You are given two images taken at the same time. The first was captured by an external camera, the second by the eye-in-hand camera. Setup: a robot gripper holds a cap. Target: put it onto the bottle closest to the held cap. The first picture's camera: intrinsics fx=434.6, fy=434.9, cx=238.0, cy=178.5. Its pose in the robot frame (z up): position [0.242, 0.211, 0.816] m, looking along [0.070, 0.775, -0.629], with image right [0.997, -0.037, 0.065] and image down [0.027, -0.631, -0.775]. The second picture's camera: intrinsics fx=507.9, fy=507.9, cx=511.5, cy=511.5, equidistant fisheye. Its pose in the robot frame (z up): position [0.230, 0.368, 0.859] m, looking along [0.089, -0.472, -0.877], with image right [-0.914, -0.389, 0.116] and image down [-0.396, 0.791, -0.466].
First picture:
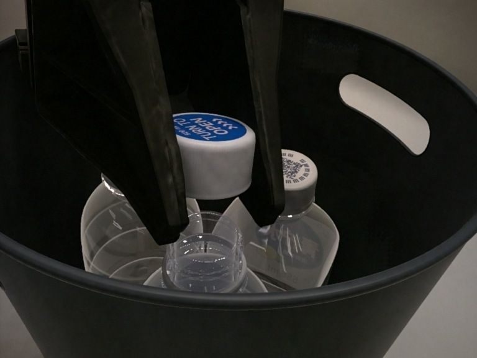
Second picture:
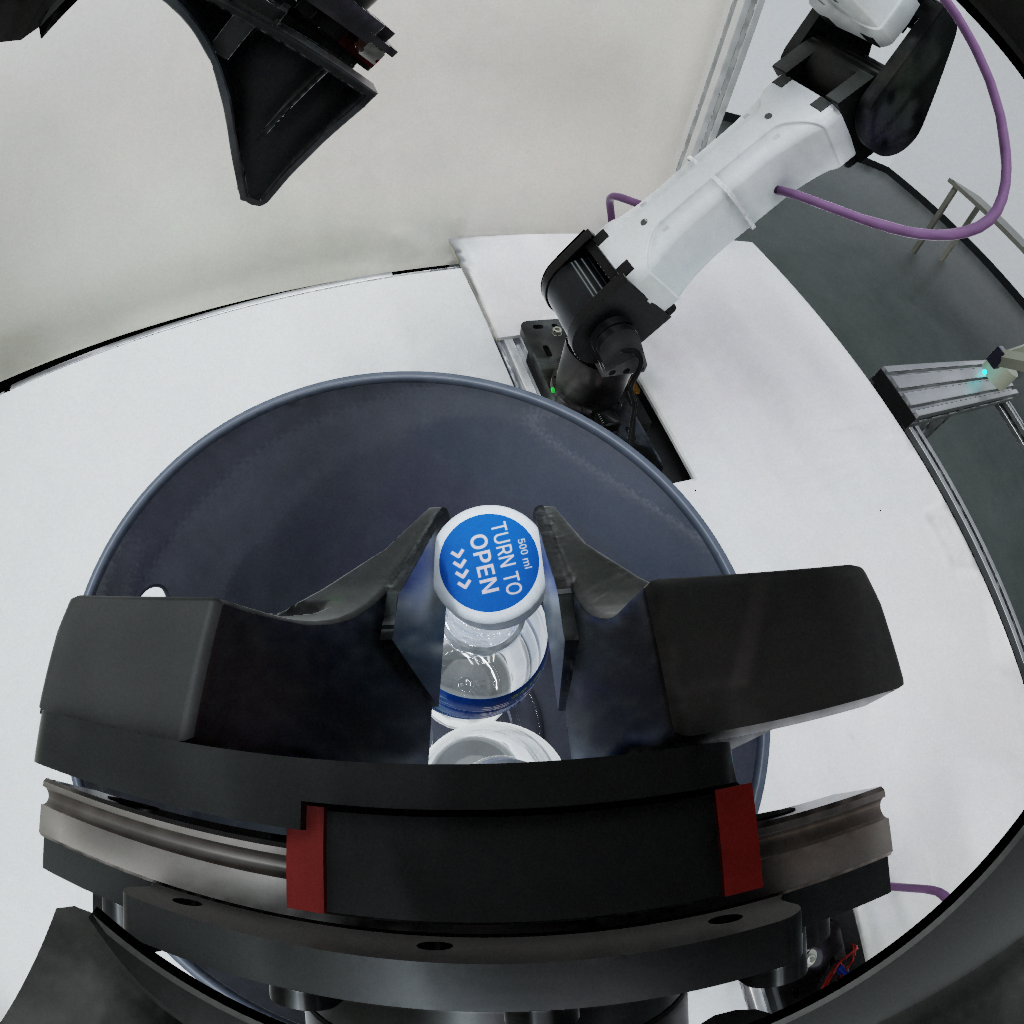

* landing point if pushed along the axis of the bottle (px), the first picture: (201, 230)
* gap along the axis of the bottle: 24.3 mm

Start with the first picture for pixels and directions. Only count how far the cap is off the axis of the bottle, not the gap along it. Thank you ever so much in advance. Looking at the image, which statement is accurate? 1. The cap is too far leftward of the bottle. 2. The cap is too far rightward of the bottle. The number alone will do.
1

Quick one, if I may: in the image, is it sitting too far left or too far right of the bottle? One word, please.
left
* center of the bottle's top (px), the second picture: (484, 593)
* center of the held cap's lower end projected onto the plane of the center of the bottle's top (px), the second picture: (486, 600)
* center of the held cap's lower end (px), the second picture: (493, 573)

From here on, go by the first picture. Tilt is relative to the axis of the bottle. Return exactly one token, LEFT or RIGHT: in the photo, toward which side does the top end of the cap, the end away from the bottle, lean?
RIGHT
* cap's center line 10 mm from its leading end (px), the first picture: (204, 146)
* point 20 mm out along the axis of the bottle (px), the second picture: (489, 571)
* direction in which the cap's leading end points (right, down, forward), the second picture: [0.03, 0.29, 0.96]
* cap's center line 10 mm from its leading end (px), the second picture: (490, 566)

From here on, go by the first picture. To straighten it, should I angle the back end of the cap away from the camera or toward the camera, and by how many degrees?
Toward the camera, 14 degrees

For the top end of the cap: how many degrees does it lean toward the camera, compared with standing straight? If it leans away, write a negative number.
-14°

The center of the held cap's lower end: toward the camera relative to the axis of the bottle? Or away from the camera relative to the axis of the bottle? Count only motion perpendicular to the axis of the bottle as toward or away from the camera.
away

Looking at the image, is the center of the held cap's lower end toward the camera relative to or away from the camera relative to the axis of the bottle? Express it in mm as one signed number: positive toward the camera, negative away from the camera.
-1.9
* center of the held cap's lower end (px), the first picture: (202, 176)
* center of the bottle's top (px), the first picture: (205, 234)

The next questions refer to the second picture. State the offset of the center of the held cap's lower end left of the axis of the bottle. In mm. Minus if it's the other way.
-1.1

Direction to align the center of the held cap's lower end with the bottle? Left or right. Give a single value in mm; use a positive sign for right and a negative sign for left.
-1.1
